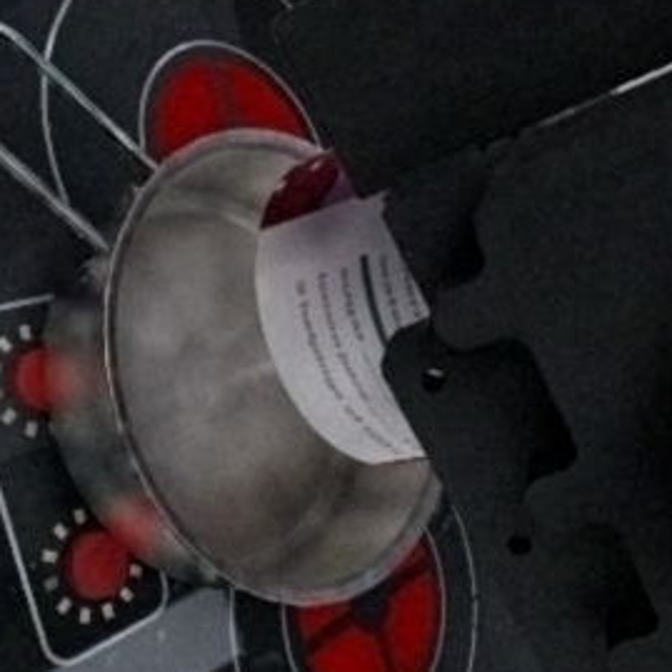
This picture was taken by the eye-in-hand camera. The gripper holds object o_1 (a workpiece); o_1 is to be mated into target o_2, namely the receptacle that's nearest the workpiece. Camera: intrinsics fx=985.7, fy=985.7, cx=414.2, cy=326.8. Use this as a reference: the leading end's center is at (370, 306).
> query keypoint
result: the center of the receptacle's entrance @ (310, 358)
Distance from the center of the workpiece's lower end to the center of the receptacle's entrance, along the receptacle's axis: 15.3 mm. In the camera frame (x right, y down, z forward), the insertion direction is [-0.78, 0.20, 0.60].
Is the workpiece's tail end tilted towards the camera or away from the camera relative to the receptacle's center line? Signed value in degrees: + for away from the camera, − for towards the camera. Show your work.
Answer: Leading end at (370, 306)
10 mm back along its center line: (409, 296)
If it were straight, that would be at (408, 295)
The difference has a component of 0.5 px away from the camera
At about 3.05 px/mm, that's 0.5 / 3.05 = 0.2 mm
Its tail end leans asin(0.2 / 10) = 1° that way, so its leading end points towards the camera
Answer: 1

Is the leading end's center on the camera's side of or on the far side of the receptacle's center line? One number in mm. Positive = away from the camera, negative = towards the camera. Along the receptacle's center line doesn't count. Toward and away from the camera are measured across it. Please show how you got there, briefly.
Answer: Leading end at (370, 306), receptacle at (310, 358)
Gap along the axis ≈ 15.3 mm
Pushed straight in, it lands at (315, 321)
Its miss has a component of 14.3 px away from the camera
Scale that way ≈ 3.26 px/mm
Offset = 14.3 / 3.26 = 4.4 mm
Answer: 4.4

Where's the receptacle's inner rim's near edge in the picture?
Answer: (126, 411)

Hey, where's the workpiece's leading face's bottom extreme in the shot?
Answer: (409, 459)

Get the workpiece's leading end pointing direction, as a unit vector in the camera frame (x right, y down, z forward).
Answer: [-0.79, 0.19, 0.58]

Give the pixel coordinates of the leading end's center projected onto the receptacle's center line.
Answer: (365, 344)
